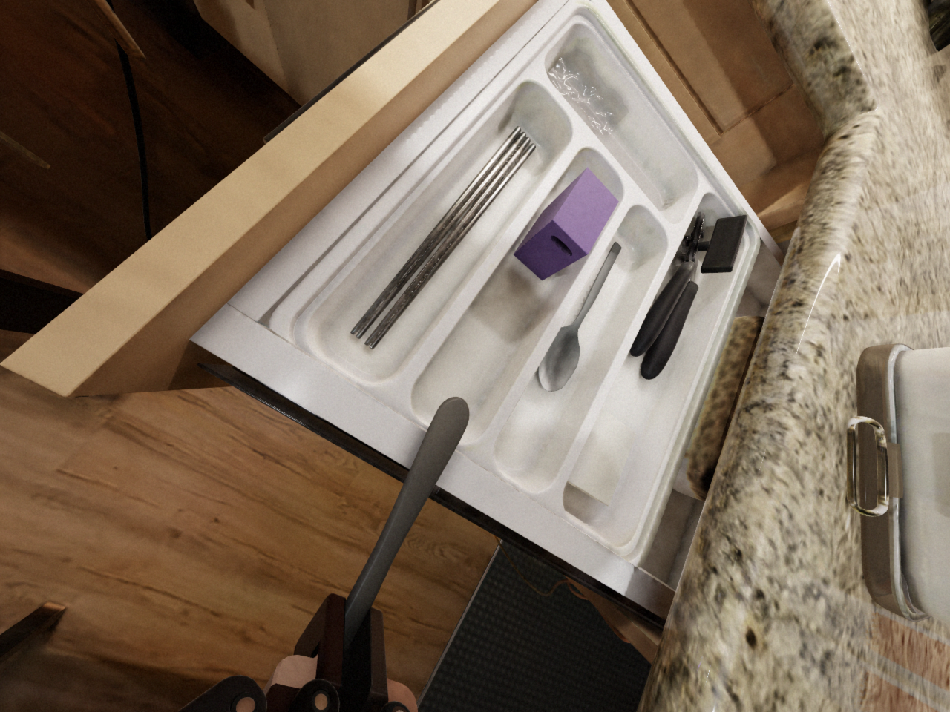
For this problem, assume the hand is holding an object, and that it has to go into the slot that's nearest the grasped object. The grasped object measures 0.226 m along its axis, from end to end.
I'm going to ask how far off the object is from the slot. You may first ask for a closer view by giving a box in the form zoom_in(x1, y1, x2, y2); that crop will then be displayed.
zoom_in(280, 160, 680, 560)
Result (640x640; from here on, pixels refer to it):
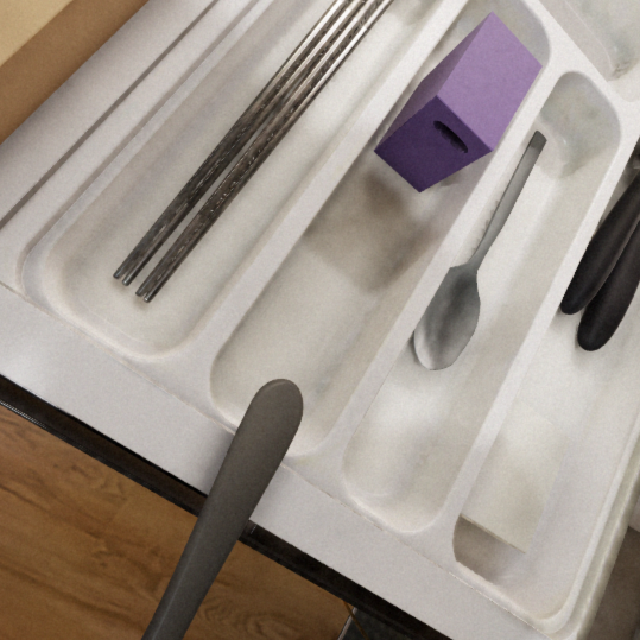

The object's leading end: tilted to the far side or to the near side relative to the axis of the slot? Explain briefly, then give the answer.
If it were straight, the object would be seen about 84° from end-on
It's seen about 72° from end-on
Its back end leans 84 - 72 = 12° to the near side, so its leading end points to the far side
Answer: Far side

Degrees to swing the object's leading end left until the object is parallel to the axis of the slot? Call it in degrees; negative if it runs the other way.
-5

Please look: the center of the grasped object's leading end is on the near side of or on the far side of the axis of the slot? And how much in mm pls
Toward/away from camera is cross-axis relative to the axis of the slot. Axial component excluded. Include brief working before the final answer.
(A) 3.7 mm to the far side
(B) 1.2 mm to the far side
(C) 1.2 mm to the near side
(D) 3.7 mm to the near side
Leading end at [292, 381], slot at [450, 137]
Gap along the axis ≈ 130.6 mm
Pushed straight in, it lands at [450, 129]
Its miss has a component of 6.3 px to the near side
Scale that way ≈ 1.7 px/mm
Offset = 6.3 / 1.7 = 3.7 mm
Answer: D
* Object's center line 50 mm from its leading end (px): [220, 518]
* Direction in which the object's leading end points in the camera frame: [0.42, -0.78, 0.46]
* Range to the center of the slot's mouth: 22.2 cm
